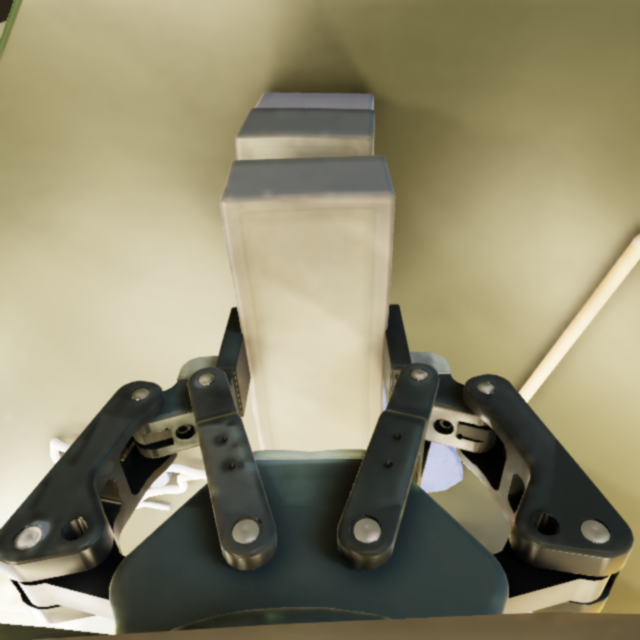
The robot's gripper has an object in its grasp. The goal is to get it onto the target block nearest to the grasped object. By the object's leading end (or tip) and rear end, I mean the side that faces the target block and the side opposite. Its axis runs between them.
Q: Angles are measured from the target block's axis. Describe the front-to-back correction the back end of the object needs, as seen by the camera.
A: Leaning away from the camera
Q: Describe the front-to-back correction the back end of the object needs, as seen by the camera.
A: Leaning away from the camera
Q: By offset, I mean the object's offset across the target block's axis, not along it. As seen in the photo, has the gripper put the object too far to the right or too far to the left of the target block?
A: It has put it too far to the right.
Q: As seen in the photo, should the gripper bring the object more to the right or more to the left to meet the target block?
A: It should bring it more to the left.
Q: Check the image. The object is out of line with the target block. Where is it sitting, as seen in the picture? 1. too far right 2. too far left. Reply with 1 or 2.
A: 1
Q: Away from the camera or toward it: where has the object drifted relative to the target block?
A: Toward it
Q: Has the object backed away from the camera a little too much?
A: No
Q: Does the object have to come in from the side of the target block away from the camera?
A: No
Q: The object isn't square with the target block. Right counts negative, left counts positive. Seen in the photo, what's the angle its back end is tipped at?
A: -6.2°
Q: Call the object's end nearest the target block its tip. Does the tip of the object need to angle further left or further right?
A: Further right
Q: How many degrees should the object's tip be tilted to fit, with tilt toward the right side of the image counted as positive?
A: 6.2°
